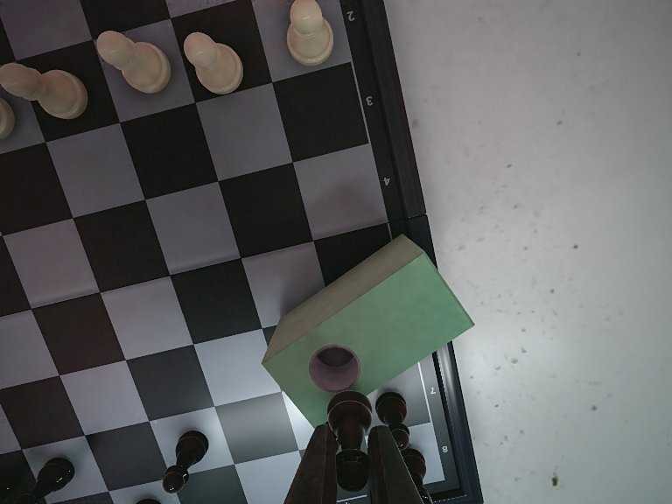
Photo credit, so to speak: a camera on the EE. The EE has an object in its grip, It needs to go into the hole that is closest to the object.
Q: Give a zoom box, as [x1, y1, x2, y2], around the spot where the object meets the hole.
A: [230, 284, 450, 504]
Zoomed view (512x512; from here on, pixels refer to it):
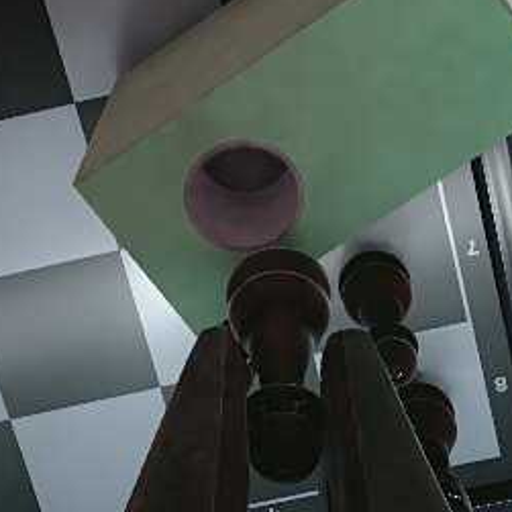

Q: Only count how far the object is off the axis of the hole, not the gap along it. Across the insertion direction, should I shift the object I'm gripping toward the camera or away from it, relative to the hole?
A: I should shift it toward the camera.

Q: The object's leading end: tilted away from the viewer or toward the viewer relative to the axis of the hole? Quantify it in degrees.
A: Toward, 12°

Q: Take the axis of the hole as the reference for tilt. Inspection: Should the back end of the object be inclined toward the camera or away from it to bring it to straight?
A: The back end should be inclined 12° toward the camera.

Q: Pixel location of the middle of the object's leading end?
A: (278, 285)

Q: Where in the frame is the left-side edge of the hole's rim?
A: (189, 197)

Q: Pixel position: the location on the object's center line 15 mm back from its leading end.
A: (282, 400)

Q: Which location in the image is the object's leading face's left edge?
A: (226, 286)

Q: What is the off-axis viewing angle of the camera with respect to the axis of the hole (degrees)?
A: 28°

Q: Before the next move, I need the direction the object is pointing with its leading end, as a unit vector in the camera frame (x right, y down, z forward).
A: [0.00, -0.39, 0.92]

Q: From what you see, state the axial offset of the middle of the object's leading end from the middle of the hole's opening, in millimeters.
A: 6 mm

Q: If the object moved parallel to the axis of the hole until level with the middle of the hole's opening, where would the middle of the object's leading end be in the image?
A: (277, 259)

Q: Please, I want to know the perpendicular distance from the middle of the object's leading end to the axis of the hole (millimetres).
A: 9 mm

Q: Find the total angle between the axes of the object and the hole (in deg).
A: 12°
